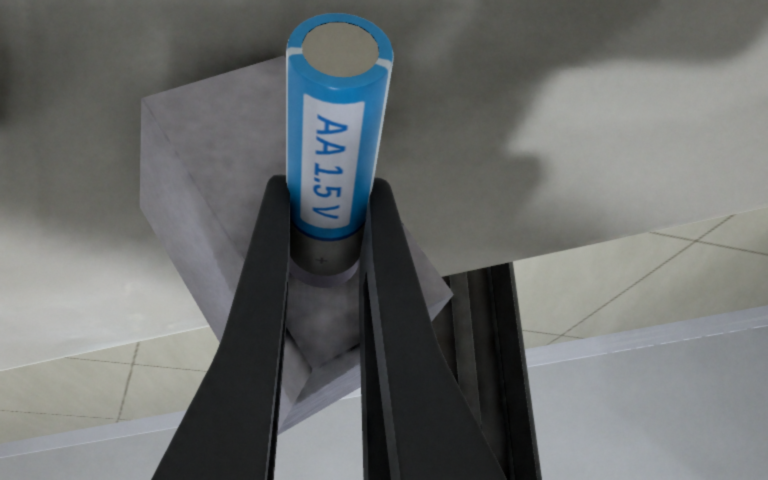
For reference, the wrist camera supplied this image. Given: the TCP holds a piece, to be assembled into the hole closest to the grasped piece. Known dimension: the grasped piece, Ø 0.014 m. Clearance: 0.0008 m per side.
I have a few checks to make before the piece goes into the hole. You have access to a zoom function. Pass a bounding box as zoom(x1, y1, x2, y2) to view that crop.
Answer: zoom(170, 30, 480, 340)
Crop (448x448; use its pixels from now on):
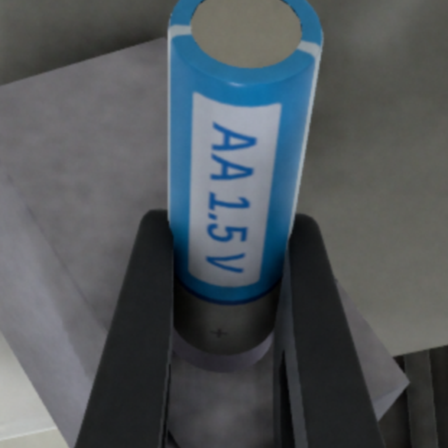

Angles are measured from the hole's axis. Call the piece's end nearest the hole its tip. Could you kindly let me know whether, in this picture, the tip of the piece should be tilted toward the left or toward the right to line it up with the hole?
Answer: The tip should be tilted toward the left.

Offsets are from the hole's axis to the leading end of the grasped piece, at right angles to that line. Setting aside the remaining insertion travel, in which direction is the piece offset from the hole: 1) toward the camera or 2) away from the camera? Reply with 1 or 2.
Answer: 1
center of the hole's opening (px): (217, 319)
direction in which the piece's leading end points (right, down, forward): [-0.11, 0.53, 0.84]
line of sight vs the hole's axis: 31.4 deg
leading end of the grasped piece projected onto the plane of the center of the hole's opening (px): (215, 332)
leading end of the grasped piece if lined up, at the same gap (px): (225, 301)
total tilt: 9.9 deg
